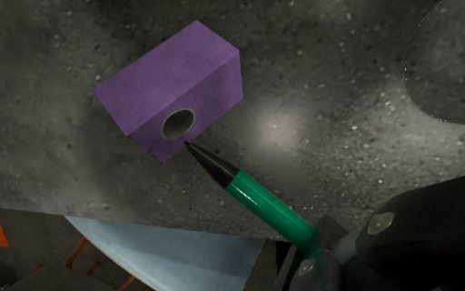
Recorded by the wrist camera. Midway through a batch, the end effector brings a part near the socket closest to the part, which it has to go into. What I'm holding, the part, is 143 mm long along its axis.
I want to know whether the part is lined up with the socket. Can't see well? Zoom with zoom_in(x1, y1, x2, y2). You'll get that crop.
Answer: zoom_in(110, 80, 230, 200)
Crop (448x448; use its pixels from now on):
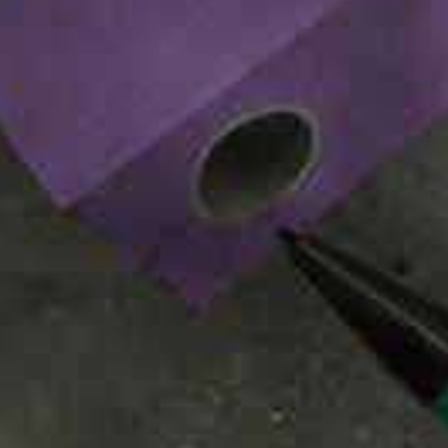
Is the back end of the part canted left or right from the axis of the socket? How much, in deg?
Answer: right, 10 degrees
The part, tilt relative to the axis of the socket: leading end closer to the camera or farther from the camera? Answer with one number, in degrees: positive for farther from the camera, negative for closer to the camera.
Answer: -17
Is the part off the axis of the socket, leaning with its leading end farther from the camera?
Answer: no
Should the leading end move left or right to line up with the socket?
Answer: right
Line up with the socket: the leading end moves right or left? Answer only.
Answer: right
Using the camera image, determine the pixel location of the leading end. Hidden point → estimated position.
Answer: [278, 230]
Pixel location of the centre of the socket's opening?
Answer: [256, 165]
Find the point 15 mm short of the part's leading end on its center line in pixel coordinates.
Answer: [388, 316]
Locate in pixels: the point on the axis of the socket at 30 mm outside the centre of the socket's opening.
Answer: [430, 357]
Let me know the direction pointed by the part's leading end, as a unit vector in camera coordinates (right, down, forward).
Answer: [-0.79, -0.61, 0.04]
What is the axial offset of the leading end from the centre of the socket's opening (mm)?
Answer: 8 mm
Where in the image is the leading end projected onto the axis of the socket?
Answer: [298, 211]
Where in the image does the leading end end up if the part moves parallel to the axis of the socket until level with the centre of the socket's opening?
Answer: [237, 183]
